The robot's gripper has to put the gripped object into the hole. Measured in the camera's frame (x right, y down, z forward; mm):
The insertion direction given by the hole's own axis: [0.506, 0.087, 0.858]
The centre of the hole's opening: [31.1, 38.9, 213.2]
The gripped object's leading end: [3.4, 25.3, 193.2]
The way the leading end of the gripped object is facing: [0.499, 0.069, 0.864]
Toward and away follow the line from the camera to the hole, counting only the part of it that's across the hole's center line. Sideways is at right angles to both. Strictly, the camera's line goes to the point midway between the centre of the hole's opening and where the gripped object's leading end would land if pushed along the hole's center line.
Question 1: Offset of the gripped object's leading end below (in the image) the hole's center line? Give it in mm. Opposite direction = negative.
-13.1
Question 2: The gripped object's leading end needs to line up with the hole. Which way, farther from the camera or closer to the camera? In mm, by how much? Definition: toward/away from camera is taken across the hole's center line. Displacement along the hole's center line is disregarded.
Closer, 11.5 mm
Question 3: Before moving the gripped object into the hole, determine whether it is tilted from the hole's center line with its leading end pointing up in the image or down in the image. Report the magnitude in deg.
Up, 1.1 degrees
